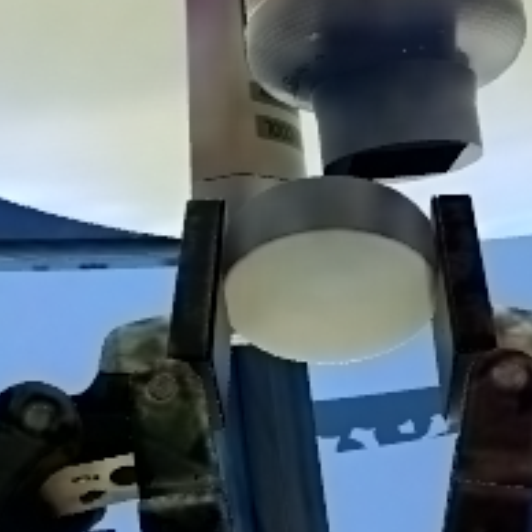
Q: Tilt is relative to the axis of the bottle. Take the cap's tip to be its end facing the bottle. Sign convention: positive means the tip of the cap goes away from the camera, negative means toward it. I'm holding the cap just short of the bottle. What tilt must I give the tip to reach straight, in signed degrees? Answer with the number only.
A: -32.3
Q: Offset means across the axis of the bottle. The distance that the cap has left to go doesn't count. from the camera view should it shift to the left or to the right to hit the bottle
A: to the right
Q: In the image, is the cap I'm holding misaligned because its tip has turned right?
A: Yes
